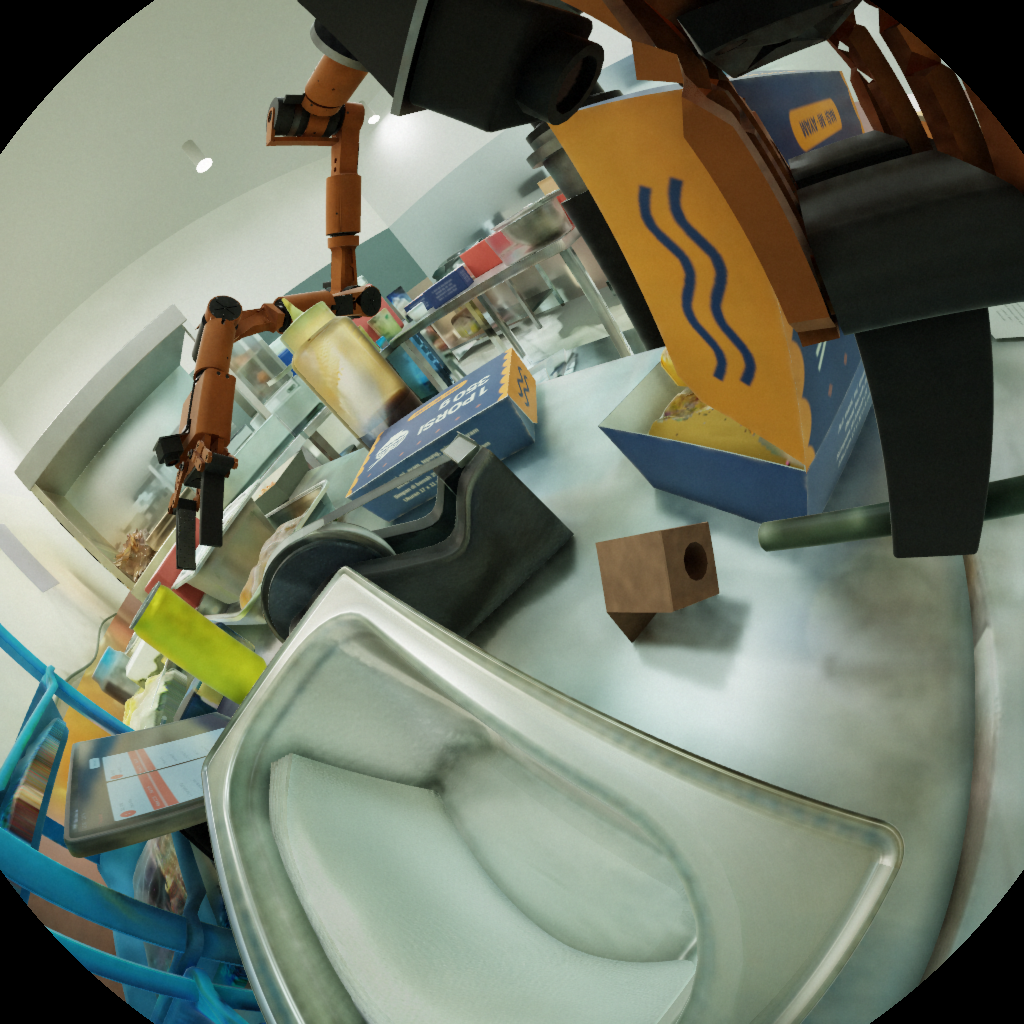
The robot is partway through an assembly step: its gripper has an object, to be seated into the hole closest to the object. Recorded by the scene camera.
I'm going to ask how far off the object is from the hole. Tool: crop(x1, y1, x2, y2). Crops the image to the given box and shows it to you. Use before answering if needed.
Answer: crop(590, 400, 880, 690)
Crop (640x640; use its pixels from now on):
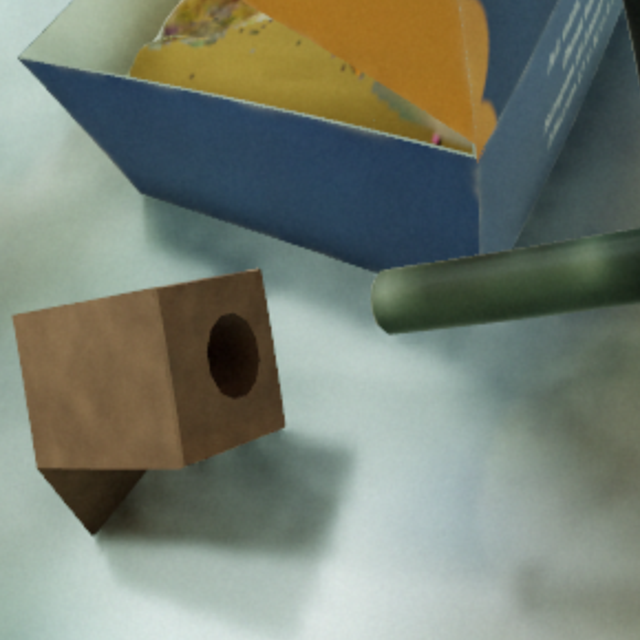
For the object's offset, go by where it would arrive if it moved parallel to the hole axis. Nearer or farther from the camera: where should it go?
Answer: farther
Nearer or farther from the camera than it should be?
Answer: nearer
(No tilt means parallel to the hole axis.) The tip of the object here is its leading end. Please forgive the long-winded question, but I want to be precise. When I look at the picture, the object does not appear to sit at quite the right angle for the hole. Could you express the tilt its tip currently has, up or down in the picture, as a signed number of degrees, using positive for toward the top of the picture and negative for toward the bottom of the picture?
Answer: +1.8°
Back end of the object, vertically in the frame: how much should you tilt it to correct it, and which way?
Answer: 1.8°, up
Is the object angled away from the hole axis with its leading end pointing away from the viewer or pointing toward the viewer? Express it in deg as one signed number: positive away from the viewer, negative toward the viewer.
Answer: -4.1
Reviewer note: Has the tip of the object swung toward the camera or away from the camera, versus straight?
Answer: The tip has swung 4.1° toward the camera.
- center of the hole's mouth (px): [234, 355]
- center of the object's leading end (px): [381, 302]
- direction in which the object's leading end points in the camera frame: [-0.53, 0.15, 0.83]
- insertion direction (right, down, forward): [-0.47, 0.18, 0.87]
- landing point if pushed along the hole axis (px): [207, 330]
